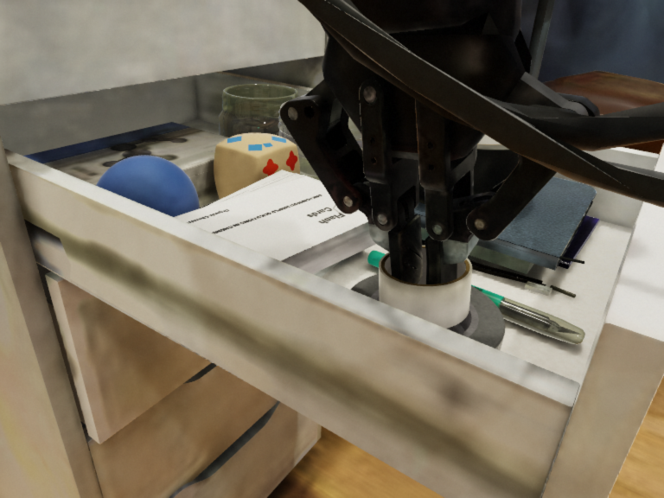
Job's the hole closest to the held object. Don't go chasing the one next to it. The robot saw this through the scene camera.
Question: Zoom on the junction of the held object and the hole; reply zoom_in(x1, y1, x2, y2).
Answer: zoom_in(370, 210, 570, 410)
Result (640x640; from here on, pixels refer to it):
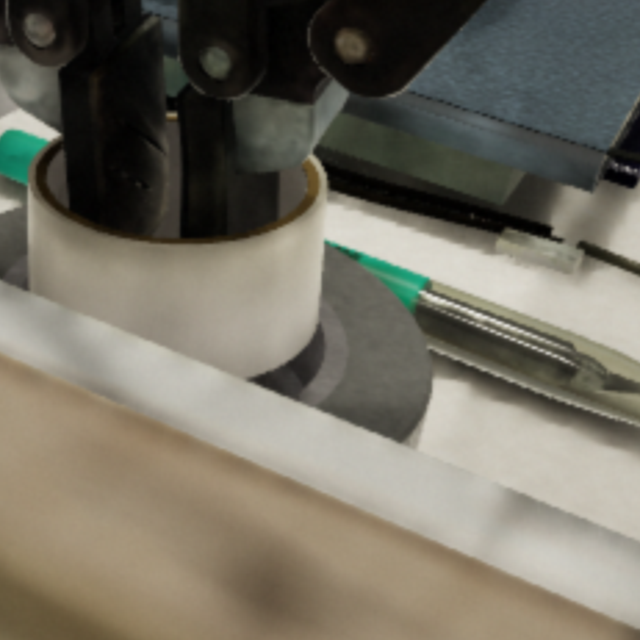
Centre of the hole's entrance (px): [168, 320]
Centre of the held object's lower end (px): [171, 304]
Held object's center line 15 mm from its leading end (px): [174, 221]
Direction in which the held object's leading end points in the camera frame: [0.05, 0.90, 0.43]
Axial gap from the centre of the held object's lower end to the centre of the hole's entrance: 0.003 m
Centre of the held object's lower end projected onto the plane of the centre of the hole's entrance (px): [169, 318]
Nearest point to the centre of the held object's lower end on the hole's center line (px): [170, 306]
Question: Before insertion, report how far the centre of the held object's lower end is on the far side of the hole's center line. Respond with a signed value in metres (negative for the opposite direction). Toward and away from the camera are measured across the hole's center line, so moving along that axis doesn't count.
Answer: 0.001
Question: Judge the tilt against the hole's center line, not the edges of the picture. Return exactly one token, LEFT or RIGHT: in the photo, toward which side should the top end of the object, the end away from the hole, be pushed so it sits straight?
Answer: RIGHT
